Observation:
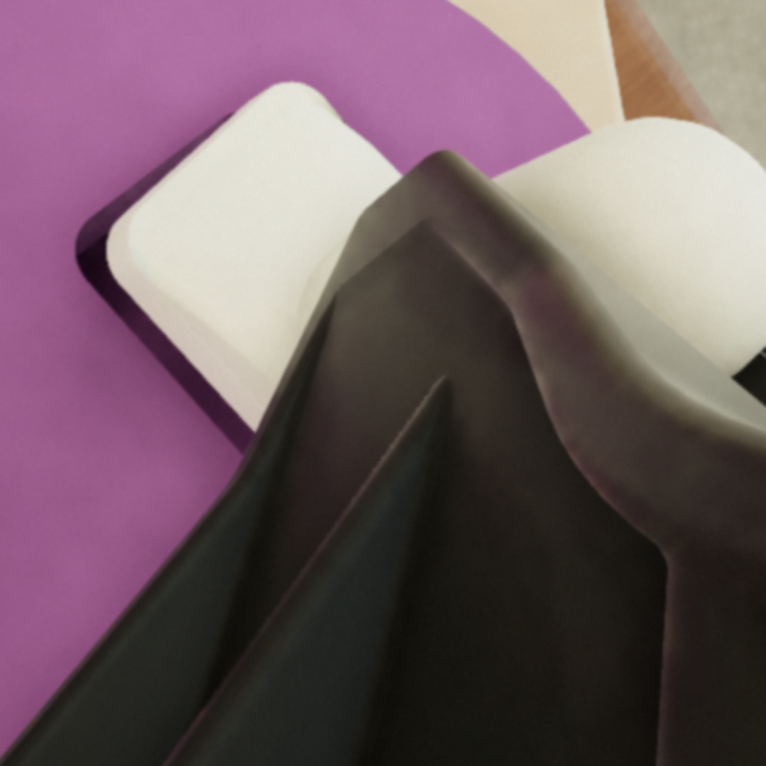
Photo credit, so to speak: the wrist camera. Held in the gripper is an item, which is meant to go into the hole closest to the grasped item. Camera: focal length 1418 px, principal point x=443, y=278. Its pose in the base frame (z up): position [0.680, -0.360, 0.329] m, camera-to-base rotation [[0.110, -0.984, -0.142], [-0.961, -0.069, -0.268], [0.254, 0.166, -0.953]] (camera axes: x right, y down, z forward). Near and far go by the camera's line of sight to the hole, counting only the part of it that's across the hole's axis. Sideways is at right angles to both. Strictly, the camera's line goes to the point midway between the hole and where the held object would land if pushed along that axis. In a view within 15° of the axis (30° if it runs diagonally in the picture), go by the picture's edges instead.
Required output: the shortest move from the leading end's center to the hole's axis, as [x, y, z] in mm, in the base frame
[1.0, -0.1, -0.6]
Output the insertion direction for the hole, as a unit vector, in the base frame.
[-0.49, 0.24, -0.84]
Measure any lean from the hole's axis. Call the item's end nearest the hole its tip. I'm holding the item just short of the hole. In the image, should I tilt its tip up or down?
Down
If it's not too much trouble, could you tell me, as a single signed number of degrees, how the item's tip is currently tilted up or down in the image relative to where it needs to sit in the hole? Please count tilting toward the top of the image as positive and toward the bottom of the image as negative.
+8°
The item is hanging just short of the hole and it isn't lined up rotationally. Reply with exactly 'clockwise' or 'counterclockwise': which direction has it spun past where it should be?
counterclockwise
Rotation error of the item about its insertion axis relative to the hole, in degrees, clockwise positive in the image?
-4
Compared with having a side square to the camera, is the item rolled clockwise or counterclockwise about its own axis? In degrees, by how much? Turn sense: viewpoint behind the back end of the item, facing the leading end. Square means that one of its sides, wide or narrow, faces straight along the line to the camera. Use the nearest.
27° counterclockwise
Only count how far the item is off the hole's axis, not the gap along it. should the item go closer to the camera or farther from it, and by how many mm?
farther from the camera, 0.8 mm
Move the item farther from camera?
Yes
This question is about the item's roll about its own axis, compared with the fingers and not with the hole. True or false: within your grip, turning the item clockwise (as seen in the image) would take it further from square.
True
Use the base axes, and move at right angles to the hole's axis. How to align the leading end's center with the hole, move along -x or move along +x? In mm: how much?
1.0 mm +x
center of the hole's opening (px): x=325, y=355
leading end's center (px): x=347, y=351
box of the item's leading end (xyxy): [82, 81, 568, 626]
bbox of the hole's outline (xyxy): [54, 95, 557, 637]
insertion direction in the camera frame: [-0.50, 0.32, 0.80]
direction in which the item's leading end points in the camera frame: [-0.54, 0.19, 0.82]
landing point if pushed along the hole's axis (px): x=324, y=366
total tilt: 8°
